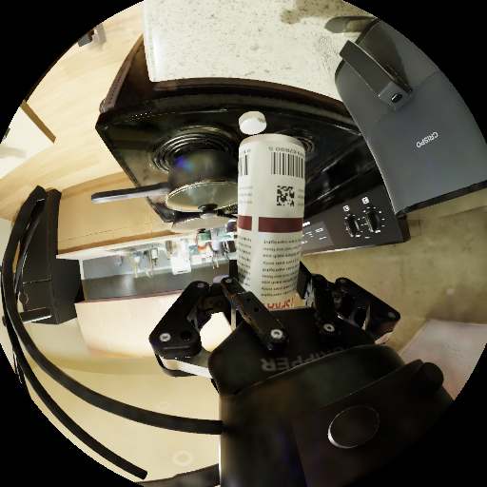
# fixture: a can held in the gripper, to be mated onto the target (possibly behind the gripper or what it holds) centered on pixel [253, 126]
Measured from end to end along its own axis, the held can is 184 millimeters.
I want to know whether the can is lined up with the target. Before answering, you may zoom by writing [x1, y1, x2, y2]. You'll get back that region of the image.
[130, 20, 370, 260]
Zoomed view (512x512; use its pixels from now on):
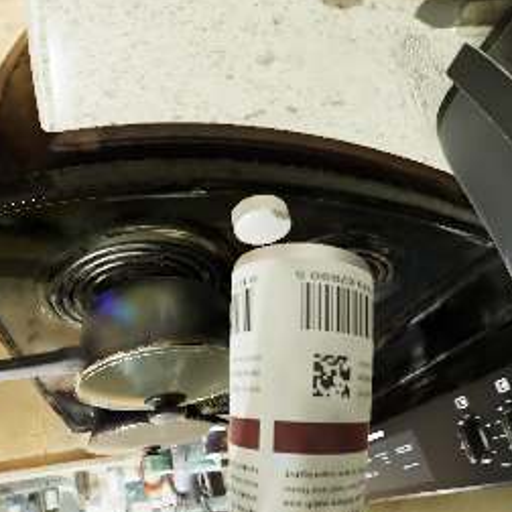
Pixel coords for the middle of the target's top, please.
(263, 228)
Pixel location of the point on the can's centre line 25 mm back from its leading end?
(302, 327)
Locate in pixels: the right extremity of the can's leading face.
(368, 268)
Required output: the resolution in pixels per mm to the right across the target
2.2
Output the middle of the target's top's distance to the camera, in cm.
18.6 cm
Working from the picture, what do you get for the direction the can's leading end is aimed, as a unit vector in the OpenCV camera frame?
[0.02, -0.97, -0.23]
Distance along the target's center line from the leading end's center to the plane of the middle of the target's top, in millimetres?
35 mm
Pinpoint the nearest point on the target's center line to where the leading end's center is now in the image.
(279, 288)
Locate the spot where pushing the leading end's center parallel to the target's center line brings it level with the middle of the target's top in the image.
(282, 203)
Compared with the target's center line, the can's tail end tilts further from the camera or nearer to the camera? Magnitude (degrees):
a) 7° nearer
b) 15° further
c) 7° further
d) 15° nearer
b
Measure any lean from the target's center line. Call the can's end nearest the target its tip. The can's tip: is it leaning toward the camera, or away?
toward
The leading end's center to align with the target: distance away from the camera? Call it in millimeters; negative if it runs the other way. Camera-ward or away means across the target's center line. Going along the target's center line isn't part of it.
+14
